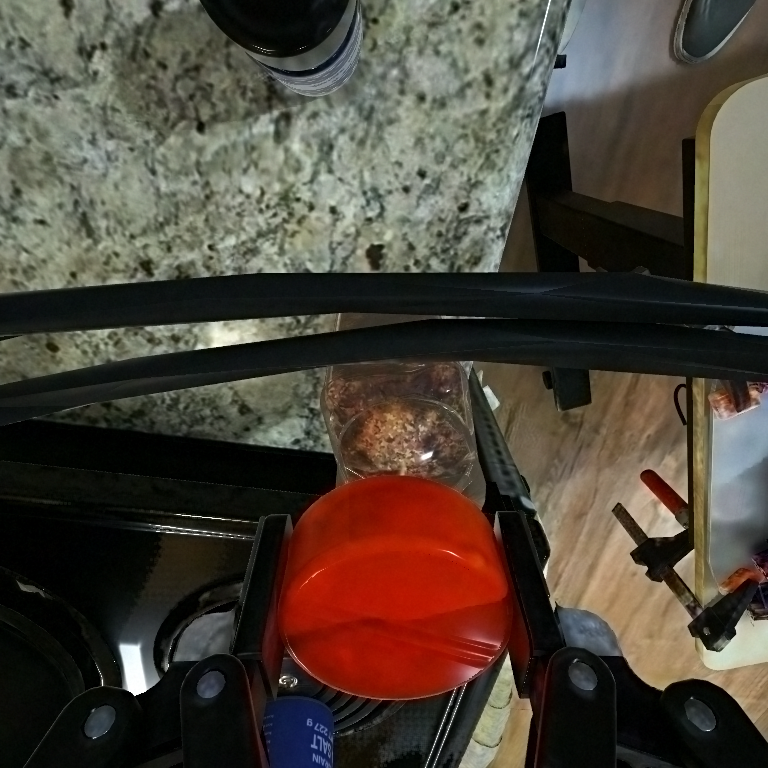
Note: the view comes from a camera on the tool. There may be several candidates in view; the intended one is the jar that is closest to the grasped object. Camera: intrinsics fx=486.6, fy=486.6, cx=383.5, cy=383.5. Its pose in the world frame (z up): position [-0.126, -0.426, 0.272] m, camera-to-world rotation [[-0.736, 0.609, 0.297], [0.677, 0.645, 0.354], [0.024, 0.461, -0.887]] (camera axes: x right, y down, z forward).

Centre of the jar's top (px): [410, 496]
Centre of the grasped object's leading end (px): [393, 558]
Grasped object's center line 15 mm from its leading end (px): [394, 605]
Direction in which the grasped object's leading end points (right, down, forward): [-0.01, -0.45, 0.89]
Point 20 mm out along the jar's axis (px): [415, 541]
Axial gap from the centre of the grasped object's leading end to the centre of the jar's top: 31 mm
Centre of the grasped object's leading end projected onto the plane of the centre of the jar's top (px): [389, 484]
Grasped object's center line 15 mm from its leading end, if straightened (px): [395, 605]
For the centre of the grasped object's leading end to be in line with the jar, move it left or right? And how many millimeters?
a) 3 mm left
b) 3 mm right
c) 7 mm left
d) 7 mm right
d
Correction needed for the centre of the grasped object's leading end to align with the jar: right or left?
Right
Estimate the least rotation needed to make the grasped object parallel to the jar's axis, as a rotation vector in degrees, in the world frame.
[-1, 0, 0]
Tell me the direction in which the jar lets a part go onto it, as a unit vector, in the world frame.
[0.00, 0.00, -1.00]
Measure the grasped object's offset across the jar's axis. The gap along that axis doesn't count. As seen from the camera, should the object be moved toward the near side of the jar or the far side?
far
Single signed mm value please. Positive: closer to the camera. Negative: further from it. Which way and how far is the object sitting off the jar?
6
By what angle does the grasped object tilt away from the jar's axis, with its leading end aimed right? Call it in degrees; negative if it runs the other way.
1
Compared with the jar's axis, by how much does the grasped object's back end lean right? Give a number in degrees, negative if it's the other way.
-1
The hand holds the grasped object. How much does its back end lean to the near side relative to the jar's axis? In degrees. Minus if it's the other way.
1
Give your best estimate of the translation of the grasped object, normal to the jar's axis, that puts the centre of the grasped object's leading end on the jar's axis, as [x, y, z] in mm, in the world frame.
[-1.6, 8.6, 0.0]
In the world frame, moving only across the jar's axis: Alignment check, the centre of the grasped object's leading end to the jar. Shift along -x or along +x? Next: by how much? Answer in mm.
2 mm -x
